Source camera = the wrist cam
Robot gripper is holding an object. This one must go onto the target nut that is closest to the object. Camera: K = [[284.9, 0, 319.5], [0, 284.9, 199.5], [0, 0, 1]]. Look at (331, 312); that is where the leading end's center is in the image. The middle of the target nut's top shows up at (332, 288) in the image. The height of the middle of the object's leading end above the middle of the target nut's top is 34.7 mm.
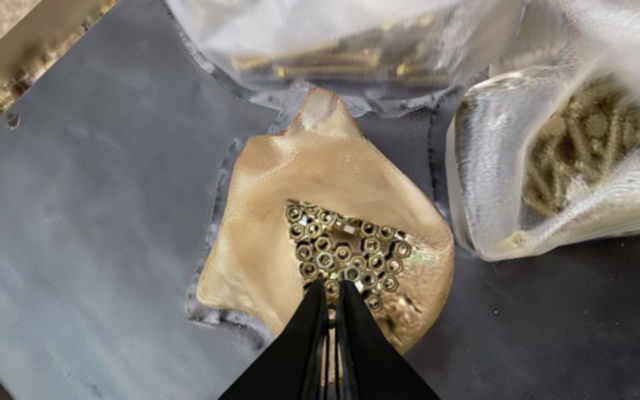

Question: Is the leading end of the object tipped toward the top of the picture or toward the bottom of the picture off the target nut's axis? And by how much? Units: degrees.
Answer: Can't tell exactly from this view: somewhere between 11° up and 18° down. A closer look or another angle would help.
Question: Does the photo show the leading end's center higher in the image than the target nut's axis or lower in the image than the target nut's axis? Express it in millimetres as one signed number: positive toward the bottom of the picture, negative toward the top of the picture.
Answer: 2
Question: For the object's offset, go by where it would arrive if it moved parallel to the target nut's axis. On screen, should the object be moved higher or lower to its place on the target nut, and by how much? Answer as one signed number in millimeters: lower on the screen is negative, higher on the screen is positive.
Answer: +2 mm
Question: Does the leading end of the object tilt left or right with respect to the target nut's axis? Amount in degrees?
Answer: Can't tell exactly from this view: somewhere between 26° left and 4° right. A closer look or another angle would help.
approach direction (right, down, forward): [0.05, 0.13, 0.99]
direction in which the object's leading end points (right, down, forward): [0.04, 0.04, 1.00]
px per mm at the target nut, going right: 2.1
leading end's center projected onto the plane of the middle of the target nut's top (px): (331, 293)
